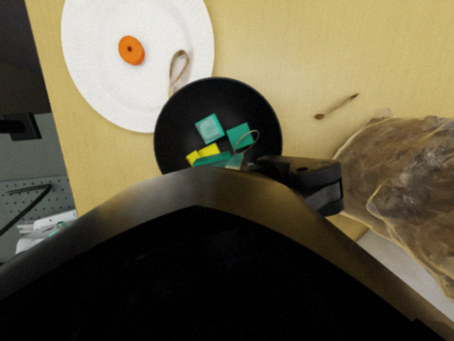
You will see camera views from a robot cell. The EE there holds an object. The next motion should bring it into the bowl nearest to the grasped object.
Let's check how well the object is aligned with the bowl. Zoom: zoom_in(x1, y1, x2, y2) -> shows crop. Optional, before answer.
zoom_in(120, 60, 400, 340)
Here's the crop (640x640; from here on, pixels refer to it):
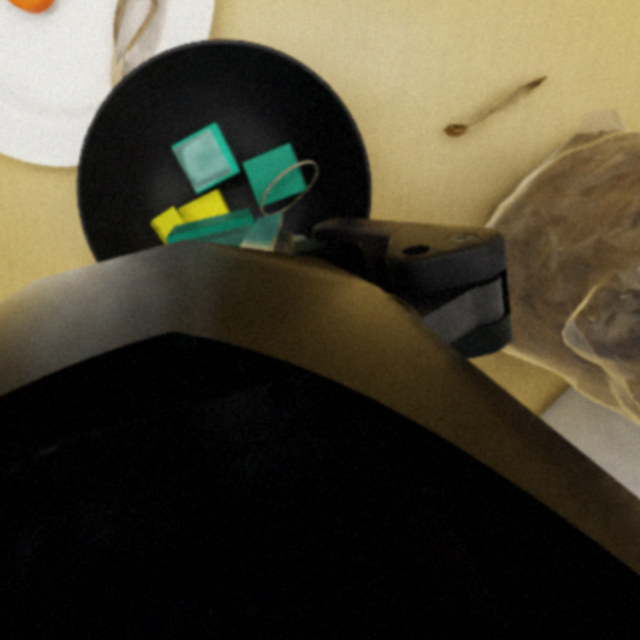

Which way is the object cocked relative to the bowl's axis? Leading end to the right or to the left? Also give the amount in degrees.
Unclear from this view: probably between 22.0 degrees left and 16.0 degrees right. A closer look or another angle would help.

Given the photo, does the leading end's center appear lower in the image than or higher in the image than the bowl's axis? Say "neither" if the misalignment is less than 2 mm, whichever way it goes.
lower

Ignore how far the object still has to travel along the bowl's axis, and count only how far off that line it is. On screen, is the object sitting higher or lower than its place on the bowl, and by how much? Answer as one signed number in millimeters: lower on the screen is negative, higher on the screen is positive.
-22.3 mm

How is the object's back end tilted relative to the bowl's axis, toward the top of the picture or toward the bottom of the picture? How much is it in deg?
Can't tell exactly from this view: somewhere between 28.0 degrees up and 10.0 degrees down. A closer look or another angle would help.

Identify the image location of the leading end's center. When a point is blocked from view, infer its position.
(219, 249)

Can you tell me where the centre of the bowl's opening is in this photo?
(221, 204)

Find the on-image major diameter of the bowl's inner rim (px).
293 px

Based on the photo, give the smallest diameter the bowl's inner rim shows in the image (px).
286 px

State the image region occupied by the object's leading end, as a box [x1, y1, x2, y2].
[173, 207, 263, 288]

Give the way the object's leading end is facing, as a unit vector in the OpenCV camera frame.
[-0.06, -0.26, 0.96]

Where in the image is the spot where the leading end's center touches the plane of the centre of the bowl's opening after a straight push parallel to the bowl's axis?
(223, 242)
